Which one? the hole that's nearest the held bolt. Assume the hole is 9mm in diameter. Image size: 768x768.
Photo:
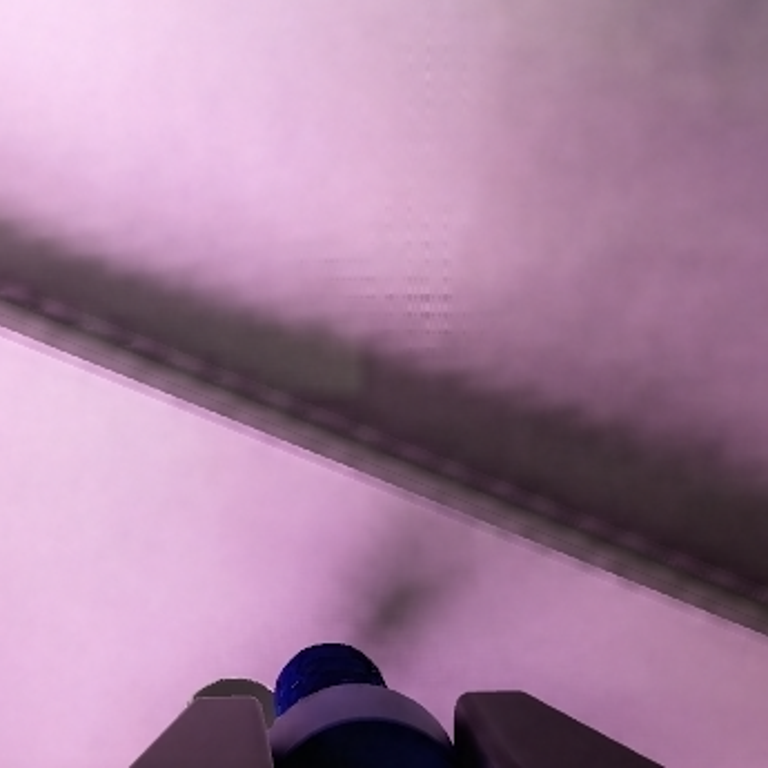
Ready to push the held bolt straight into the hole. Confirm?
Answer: No. Tilt the held bolt's back end 3° left and 2° farther from the camera, pivoting on its leading end. Move the held bolt 6.9 mm left and 5.6 mm farther from the camera. Then guide it straight in.

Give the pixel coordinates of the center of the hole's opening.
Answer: (236, 736)

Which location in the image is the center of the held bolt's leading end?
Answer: (329, 696)

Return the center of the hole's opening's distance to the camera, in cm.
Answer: 14.2 cm

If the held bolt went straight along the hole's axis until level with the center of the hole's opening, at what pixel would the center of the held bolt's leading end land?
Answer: (328, 670)
